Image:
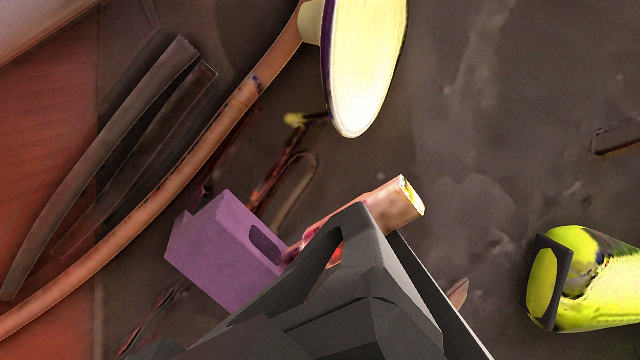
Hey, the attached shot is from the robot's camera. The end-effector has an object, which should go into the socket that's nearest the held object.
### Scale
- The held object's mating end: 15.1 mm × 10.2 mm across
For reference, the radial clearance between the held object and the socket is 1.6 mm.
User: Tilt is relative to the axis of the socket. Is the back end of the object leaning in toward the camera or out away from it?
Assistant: toward
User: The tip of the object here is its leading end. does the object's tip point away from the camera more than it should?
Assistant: yes
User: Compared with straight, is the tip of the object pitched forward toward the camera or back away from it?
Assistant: The tip is pitched back away from the camera.
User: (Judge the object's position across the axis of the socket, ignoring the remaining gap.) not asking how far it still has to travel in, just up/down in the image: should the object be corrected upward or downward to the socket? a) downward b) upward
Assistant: b
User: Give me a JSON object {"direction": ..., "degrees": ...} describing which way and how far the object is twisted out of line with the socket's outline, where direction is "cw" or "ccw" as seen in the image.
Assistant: {"direction": "cw", "degrees": 12}
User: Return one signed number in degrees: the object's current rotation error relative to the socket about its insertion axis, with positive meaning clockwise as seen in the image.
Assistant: 12
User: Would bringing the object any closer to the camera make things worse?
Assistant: No
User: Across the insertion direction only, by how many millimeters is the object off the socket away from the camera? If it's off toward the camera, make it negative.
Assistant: +6.0 mm
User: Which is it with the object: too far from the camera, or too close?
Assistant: Too far from the camera, 6.0 mm.
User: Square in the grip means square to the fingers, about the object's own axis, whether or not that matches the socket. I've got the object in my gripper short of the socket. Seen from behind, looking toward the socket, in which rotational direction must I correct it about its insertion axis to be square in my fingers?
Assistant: Counter-clockwise
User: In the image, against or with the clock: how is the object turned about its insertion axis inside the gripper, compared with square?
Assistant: with the clock
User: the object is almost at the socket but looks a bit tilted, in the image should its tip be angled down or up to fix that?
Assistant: its tip should be angled down.
